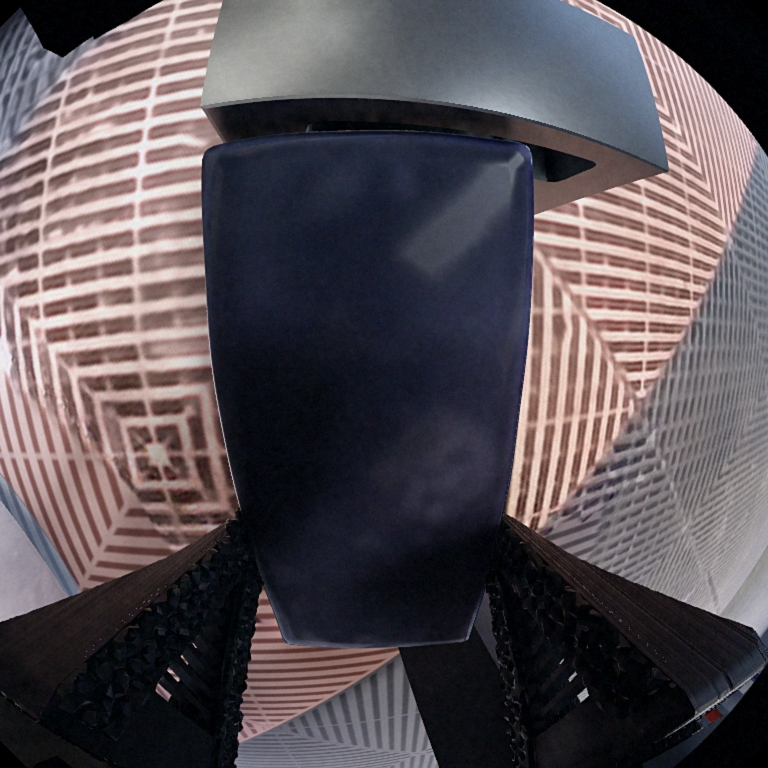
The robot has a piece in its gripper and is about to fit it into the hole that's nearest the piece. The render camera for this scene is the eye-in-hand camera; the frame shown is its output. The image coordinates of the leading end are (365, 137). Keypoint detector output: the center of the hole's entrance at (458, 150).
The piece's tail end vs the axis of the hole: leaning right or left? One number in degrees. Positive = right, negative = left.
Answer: -1
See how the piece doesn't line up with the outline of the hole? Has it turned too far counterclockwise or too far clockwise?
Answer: counterclockwise
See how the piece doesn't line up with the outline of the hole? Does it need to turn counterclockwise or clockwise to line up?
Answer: clockwise
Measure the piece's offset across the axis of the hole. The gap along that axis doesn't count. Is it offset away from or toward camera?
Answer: Toward
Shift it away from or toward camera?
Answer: Away
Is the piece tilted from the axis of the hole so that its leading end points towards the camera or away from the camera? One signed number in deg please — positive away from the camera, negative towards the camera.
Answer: -6
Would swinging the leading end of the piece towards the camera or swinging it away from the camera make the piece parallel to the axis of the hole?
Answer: away
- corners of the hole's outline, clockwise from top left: (304, 121), (601, 164), (555, 183), (308, 160)
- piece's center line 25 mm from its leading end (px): (365, 254)
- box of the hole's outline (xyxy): [304, 121, 601, 183]
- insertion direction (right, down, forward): [-0.02, -0.98, -0.22]
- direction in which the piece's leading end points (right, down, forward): [-0.01, -0.95, -0.32]
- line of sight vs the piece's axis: 69°
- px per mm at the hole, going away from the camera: 1.7
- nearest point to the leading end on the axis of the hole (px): (459, 160)
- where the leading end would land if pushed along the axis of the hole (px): (365, 125)
